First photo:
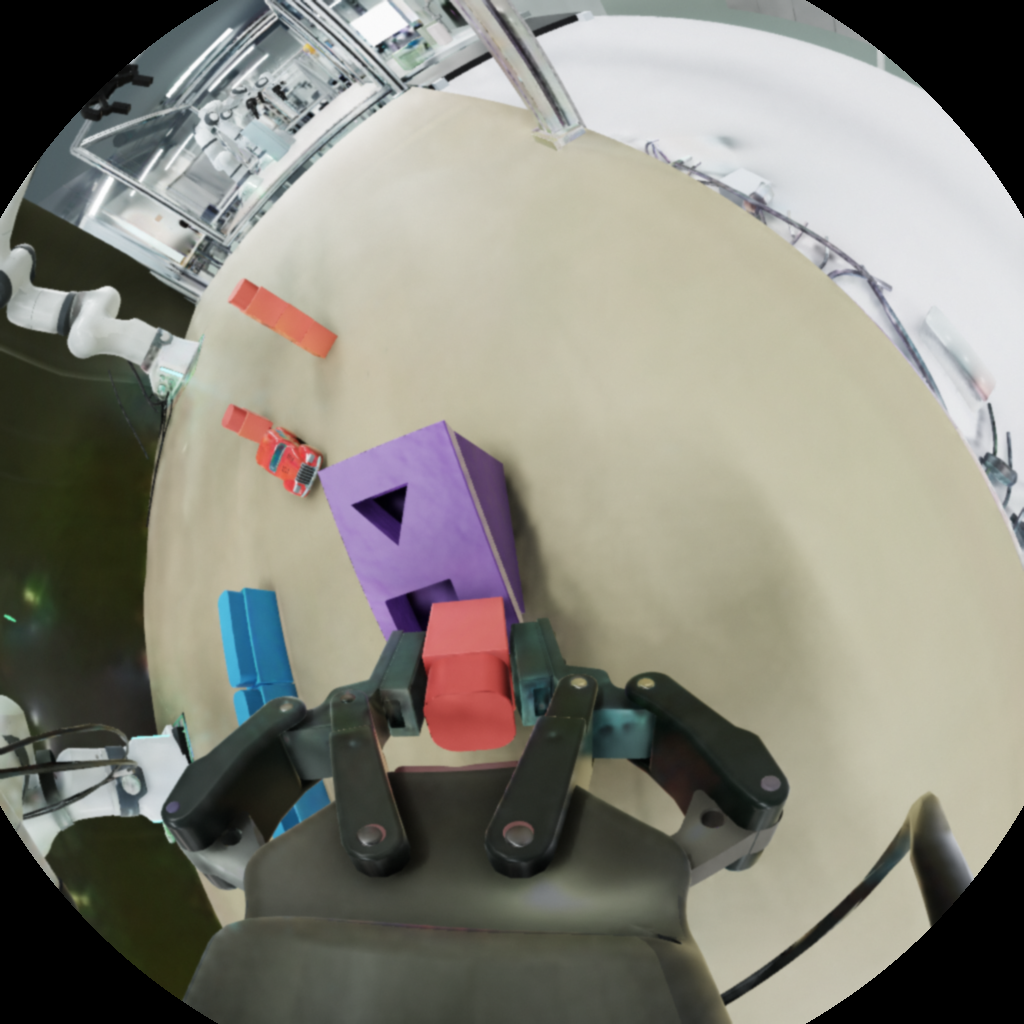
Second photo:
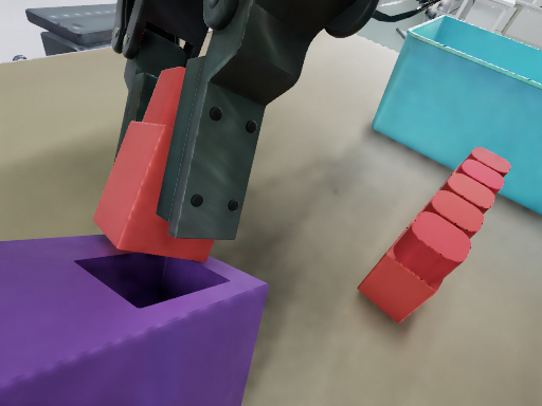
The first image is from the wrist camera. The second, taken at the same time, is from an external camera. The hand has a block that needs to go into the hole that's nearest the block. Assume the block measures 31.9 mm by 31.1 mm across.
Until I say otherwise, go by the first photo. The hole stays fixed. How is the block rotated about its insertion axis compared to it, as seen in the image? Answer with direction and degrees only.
clockwise 14.1 degrees
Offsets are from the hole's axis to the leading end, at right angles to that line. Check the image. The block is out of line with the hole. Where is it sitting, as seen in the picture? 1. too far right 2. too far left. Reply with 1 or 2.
1
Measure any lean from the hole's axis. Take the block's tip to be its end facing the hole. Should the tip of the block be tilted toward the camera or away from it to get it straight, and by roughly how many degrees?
Away from the camera, 10.3°
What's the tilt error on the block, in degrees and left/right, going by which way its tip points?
3.5° left
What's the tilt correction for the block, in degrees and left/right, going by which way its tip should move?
3.5° right
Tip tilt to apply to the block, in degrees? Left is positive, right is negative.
-3.5°
